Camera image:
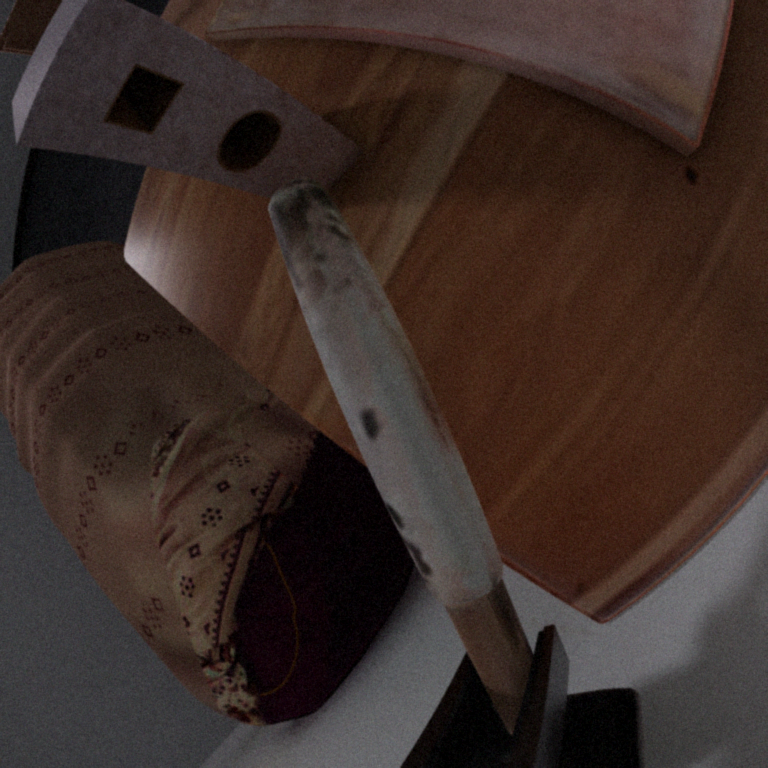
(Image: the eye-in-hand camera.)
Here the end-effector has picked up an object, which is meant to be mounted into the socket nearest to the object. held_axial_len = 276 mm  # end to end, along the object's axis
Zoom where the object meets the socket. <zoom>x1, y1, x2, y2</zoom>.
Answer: <zoom>140, 50, 560, 470</zoom>
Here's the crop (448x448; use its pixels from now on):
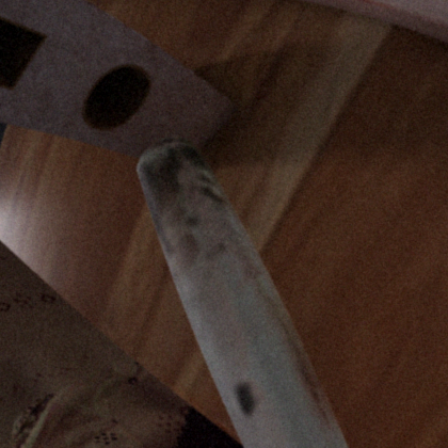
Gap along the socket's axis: 29.6 mm
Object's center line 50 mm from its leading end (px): (217, 270)
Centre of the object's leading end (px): (166, 155)
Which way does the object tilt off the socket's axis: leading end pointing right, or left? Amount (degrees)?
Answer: Right, 15°
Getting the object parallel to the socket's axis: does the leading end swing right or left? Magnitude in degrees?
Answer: Left, 15°
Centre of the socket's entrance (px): (117, 98)
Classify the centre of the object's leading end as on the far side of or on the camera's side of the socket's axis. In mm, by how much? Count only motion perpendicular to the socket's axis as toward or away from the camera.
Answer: Far side, 9.7 mm
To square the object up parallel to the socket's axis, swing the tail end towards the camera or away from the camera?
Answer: Away
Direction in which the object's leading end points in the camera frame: [-0.41, -0.90, 0.14]
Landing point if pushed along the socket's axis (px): (124, 114)
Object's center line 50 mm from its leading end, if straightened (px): (257, 250)
